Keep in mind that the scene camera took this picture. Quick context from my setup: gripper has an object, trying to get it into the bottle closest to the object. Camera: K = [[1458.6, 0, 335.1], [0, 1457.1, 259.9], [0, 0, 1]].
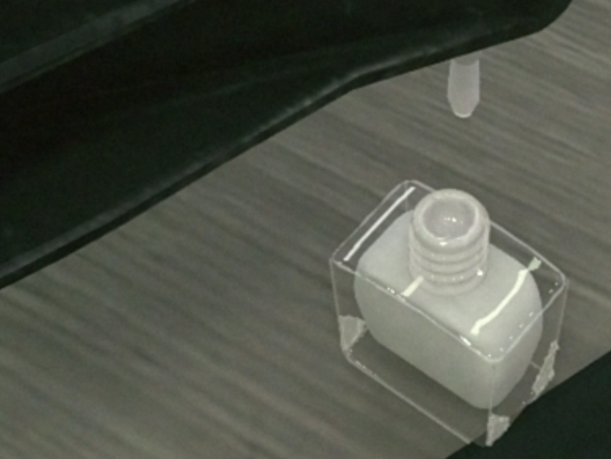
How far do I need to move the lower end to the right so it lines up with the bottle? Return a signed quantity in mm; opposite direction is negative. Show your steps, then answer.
Lower end at [462, 111], bottle at [449, 216]
Gap along the axis ≈ 18.3 mm
Pushed straight in, it lands at [460, 191]
Its miss has a component of 10.6 px to the right
Scale that way ≈ 6.93 px/mm
Offset = 10.6 / 6.93 = 1.5 mm
So: -1.5
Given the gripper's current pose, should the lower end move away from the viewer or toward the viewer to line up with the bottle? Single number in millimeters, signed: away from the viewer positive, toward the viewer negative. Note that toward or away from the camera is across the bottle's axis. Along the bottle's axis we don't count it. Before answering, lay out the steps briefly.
Lower end at [462, 111], bottle at [449, 216]
Gap along the axis ≈ 18.3 mm
Pushed straight in, it lands at [460, 191]
Its miss has a component of 24.8 px away from the viewer
Scale that way ≈ 5.59 px/mm
Offset = 24.8 / 5.59 = 4.4 mm
So: -4.4
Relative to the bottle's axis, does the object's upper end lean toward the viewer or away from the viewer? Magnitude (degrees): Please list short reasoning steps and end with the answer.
If it were straight, the object would be seen about 40° from end-on
It's seen about 39° from end-on
Its upper end leans 40 - 39 = 1° toward the viewer, so its lower end points away from the viewer
So: 1° toward
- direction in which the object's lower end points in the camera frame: [0.04, 0.55, 0.84]
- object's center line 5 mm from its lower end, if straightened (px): [463, 87]
